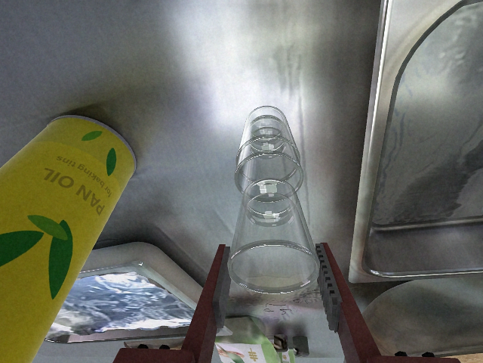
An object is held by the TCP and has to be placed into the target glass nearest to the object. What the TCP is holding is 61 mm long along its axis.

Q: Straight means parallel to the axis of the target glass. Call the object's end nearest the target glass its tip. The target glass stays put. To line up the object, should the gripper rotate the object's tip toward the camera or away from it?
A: Rotate the tip 5° toward the camera.

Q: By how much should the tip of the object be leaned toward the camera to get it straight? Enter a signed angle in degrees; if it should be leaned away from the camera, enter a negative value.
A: 5°

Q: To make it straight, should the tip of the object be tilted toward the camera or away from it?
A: The tip should be tilted 5° toward the camera.

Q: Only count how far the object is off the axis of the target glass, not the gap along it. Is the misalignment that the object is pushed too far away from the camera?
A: Yes
